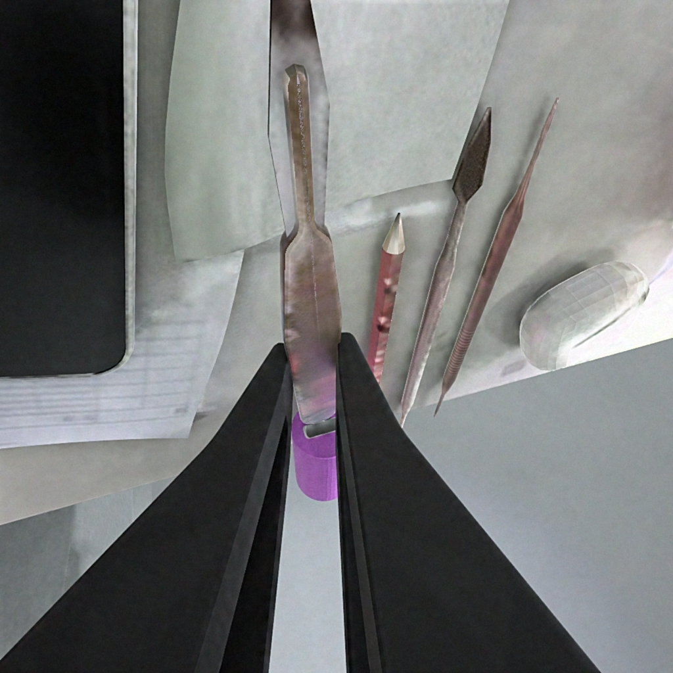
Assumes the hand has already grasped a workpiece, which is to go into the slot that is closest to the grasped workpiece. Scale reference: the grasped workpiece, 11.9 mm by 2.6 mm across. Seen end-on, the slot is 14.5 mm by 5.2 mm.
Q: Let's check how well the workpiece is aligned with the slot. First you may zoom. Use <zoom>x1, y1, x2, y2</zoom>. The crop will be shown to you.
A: <zoom>240, 300, 450, 510</zoom>
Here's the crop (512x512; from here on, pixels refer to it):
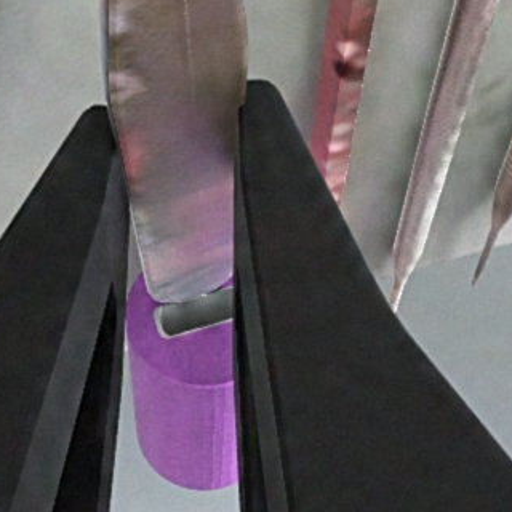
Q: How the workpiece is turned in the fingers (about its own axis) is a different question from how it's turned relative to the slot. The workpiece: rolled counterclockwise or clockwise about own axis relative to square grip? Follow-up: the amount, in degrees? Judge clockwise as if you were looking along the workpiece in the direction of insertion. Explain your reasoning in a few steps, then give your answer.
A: Across its leading end, its midline runs from (170, 297) to (212, 284)
Square in the fingers, that would run from (169, 290) to (213, 291)
So it's rolled about 18° counterclockwise
So: counterclockwise, 18 degrees
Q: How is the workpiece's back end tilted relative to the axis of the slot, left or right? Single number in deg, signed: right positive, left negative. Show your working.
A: Leading end at (191, 290)
50 mm back along its center line: (184, 185)
If it were straight, that would be at (190, 50)
The difference has a component of 4.3 px left
At about 9.84 px/mm, that's 4.3 / 9.84 = 0.4 mm
Its back end leans asin(0.4 / 50) = 0° that way
So: 0
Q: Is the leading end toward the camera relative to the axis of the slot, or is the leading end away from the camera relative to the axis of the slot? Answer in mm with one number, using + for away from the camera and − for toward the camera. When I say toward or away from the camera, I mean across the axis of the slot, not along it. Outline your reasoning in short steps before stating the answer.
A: Leading end at (191, 290), slot at (205, 310)
Gap along the axis ≈ 12.9 mm
Pushed straight in, it lands at (192, 334)
Its miss has a component of 24.1 px toward the camera
Scale that way ≈ 5.92 px/mm
Offset = 24.1 / 5.92 = 4.1 mm
So: -4.1
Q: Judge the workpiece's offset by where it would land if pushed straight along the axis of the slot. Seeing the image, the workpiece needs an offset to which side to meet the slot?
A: The right
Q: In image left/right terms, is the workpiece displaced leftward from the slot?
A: Yes
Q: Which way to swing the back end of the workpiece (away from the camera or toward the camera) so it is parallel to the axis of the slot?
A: away
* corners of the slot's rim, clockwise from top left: (155, 308), (245, 283), (255, 311), (165, 337)
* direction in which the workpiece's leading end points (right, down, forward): [-0.02, 0.38, 0.92]
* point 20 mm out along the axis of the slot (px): (207, 239)
